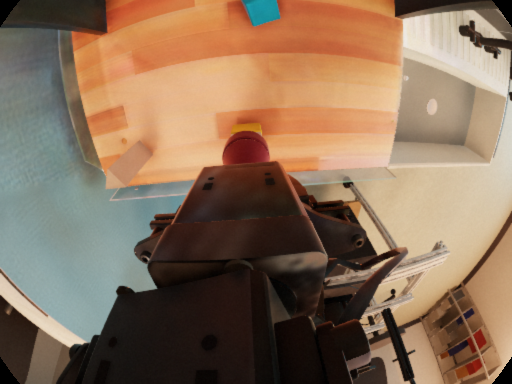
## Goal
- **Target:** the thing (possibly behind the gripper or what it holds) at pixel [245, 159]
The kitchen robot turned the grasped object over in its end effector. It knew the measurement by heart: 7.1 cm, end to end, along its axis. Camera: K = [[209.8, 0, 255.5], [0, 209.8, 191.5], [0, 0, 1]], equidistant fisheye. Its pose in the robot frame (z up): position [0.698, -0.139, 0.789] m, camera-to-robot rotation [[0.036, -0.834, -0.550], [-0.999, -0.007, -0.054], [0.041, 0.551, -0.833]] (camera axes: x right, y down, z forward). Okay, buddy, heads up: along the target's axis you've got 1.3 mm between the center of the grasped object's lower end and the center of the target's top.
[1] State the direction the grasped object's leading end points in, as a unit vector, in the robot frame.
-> [-0.03, 0.01, -1.00]
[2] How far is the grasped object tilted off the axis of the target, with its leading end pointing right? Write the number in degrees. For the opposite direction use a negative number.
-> -1
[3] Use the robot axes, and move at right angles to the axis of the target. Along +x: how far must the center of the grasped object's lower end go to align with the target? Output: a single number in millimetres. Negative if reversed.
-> 0.2
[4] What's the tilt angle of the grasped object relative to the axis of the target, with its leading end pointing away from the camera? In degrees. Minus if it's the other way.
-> 2
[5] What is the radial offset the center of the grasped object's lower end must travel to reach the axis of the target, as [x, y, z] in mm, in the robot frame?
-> [0.2, 0.2, 0.0]
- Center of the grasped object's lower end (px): [246, 160]
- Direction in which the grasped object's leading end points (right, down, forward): [-0.05, -0.53, 0.85]
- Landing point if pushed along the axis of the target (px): [246, 159]
